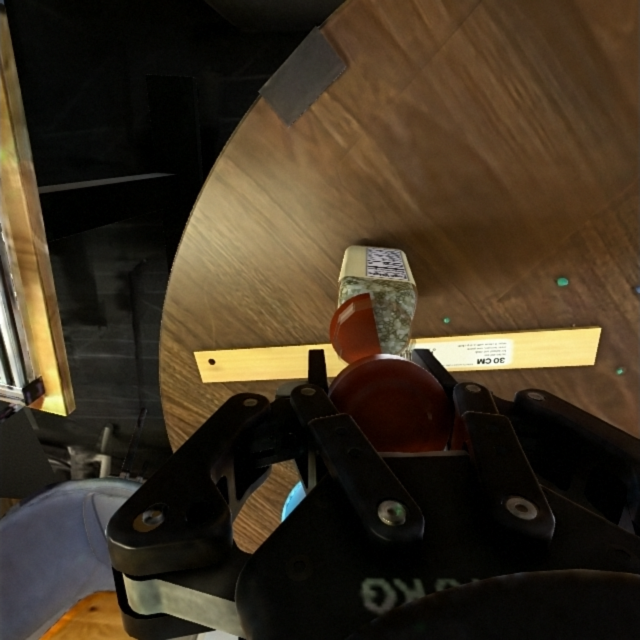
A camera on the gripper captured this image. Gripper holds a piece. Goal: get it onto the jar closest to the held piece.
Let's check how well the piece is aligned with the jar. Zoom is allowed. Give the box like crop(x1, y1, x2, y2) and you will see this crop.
crop(260, 320, 490, 550)
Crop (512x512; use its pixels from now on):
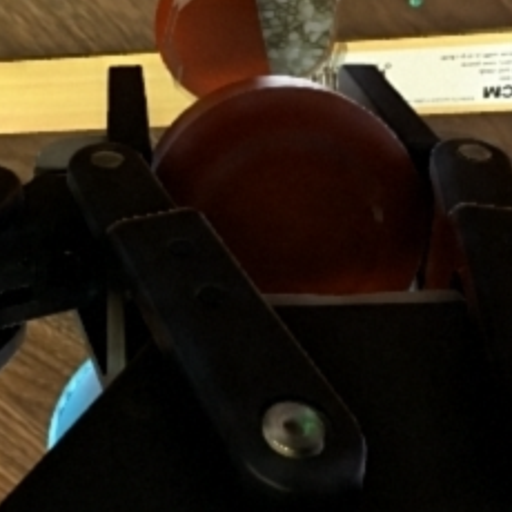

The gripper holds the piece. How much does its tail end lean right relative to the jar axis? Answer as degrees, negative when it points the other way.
10

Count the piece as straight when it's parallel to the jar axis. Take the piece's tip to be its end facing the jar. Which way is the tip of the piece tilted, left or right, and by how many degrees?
Left, 10 degrees

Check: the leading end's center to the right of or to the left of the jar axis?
right

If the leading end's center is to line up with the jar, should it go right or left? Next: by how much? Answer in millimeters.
2 mm left

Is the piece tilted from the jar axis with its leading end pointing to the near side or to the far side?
far side

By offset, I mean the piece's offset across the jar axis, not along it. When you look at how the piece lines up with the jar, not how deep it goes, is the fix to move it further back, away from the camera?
No

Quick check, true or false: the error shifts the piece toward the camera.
False
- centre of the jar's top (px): [254, 49]
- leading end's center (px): [270, 206]
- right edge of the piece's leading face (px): [401, 198]
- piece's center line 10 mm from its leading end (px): [283, 226]
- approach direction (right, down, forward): [0.11, -0.42, 0.90]
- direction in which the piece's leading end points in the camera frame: [-0.04, -0.06, 1.00]
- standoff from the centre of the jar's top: 43 mm
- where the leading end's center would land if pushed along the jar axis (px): [263, 76]
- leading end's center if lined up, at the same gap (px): [258, 174]
